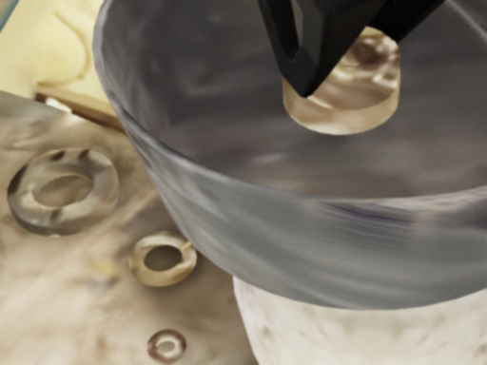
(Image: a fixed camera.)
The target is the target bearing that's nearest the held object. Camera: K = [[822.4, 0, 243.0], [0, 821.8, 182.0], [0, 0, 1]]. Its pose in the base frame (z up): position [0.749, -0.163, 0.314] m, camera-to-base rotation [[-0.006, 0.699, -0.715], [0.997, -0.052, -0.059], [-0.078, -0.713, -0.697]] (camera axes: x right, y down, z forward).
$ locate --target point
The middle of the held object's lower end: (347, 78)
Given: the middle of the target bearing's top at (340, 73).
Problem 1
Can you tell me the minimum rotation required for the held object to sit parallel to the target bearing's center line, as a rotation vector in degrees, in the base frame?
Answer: [1, -1, 0]
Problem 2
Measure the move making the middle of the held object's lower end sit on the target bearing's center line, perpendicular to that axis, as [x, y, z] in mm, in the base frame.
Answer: [-3.2, -1.9, 0.0]
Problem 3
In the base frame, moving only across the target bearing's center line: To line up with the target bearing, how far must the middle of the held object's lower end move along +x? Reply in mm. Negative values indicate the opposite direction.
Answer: -3.2
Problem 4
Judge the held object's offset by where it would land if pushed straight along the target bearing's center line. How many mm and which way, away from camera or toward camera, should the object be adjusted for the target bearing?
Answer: 3.0 mm away from the camera.
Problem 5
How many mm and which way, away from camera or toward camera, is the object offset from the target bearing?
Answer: 3.0 mm toward the camera.
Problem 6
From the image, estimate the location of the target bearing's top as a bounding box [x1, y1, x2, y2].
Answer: [282, 40, 400, 111]
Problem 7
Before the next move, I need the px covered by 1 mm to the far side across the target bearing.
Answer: 1.8
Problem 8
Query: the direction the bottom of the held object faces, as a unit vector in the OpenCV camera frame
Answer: [0.06, 0.71, 0.70]
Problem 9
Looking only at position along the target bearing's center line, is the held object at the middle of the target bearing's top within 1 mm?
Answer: yes
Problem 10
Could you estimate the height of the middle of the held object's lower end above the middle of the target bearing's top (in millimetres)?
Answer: 0.5
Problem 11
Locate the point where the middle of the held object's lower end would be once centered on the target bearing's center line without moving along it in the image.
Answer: (340, 72)
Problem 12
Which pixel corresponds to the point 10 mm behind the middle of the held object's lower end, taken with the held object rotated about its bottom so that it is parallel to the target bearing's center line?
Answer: (347, 53)
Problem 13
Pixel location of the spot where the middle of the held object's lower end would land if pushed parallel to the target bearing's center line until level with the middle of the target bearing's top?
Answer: (347, 79)
